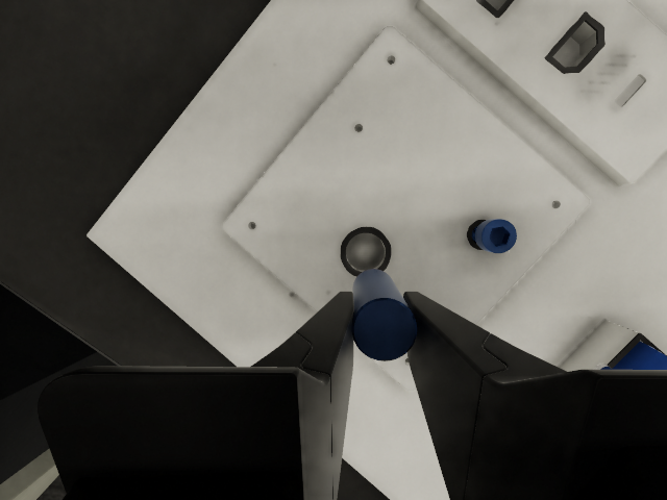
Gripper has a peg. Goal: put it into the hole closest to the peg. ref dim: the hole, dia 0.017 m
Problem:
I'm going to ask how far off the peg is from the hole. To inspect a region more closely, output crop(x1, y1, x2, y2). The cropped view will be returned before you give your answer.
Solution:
crop(290, 220, 440, 370)
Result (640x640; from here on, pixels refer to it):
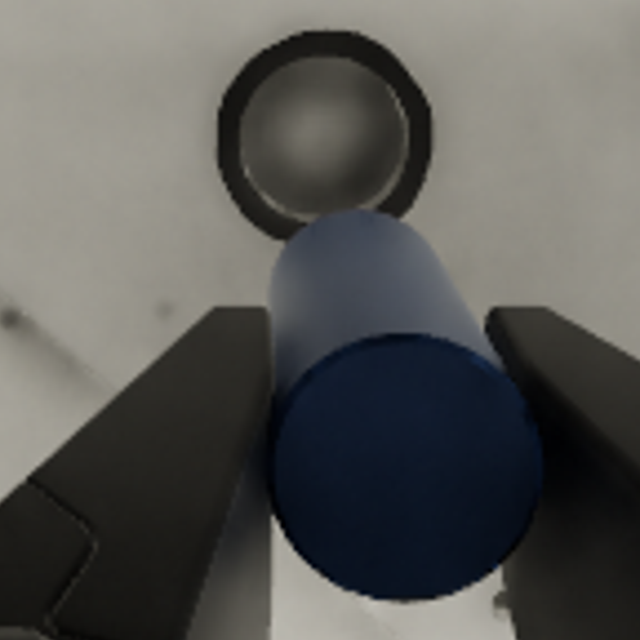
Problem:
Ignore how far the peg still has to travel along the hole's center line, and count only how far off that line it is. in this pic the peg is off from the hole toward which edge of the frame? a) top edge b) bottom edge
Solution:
b
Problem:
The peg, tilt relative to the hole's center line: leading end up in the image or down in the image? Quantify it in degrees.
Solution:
Up, 0.8°
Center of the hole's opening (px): [323, 141]
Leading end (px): [357, 297]
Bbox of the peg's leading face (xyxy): [268, 209, 447, 384]
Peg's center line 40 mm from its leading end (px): [390, 419]
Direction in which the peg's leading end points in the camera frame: [0.06, -0.09, 0.99]
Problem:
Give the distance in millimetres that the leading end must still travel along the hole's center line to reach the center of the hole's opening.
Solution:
Unclear when looking along the axis: probably 8 to 25 mm. A side view would help.
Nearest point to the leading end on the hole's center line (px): [330, 157]
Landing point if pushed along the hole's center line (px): [348, 265]
